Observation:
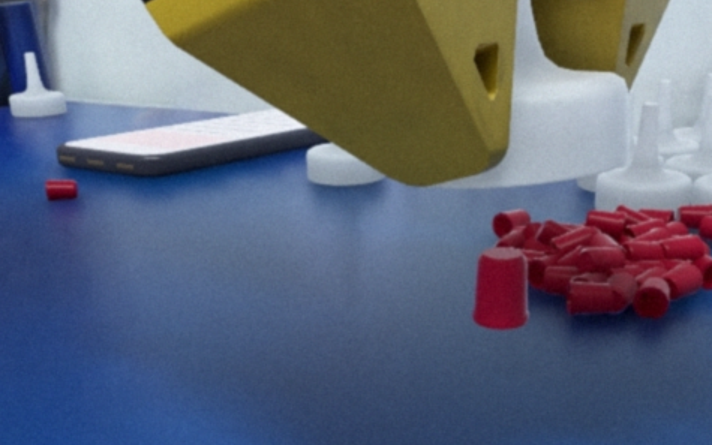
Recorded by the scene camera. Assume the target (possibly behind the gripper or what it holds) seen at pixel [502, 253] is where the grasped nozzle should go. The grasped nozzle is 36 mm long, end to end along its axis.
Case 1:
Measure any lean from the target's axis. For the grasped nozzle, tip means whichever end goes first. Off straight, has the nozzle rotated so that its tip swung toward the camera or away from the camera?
Toward the camera
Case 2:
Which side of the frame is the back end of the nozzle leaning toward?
Left
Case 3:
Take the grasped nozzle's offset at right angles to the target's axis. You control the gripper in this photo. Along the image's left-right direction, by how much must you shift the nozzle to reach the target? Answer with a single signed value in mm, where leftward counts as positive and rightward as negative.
+1.2 mm
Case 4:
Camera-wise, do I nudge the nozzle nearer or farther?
nearer
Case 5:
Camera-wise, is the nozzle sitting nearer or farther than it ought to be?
farther
